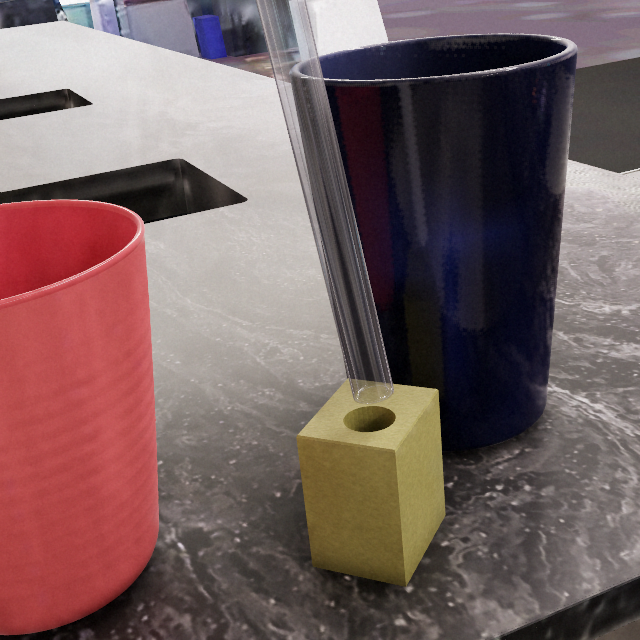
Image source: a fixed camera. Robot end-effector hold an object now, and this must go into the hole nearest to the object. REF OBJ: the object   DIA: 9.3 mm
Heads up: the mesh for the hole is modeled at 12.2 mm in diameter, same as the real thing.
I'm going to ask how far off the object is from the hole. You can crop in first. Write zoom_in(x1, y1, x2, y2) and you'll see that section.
zoom_in(180, 220, 460, 500)
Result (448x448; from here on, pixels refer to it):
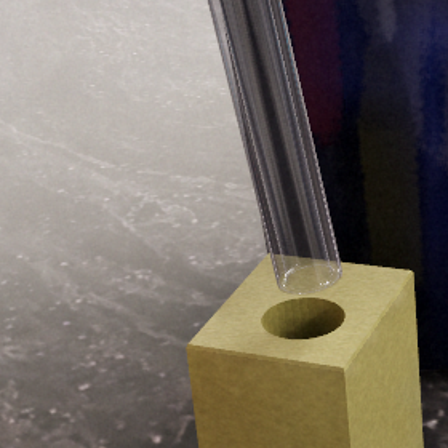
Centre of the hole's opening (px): [303, 318]
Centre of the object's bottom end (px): [310, 278]
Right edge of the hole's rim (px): [345, 314]
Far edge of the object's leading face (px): [308, 263]
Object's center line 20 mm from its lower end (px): [279, 149]
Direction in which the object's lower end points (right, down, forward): [0.23, 0.90, 0.38]
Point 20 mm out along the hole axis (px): [291, 193]
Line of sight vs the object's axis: 63°

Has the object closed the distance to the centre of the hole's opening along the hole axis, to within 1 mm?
No
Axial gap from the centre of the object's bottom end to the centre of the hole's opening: 9 mm
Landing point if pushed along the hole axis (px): [314, 332]
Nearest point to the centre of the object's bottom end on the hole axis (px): [298, 265]
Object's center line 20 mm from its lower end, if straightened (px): [298, 147]

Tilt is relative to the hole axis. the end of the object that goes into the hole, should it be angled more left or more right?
left

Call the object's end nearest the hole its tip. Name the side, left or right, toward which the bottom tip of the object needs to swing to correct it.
left

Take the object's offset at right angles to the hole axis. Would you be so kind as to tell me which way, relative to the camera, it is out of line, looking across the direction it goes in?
Toward the camera
